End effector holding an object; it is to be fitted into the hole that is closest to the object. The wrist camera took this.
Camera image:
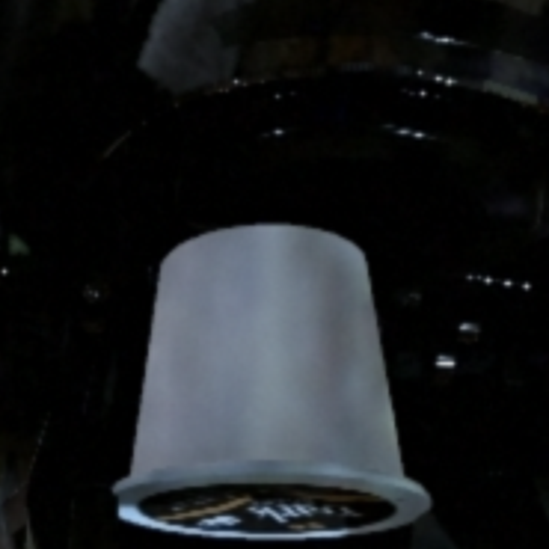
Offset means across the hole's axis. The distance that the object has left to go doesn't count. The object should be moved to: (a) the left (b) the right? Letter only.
b
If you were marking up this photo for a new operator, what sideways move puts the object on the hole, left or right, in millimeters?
Right, 14.3 mm
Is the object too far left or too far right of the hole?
left
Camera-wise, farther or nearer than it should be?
Nearer
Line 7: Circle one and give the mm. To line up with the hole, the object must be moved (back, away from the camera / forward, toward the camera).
Back, away from the camera, 3.8 mm
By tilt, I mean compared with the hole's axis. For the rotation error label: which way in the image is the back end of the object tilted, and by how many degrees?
Right, 7.2°
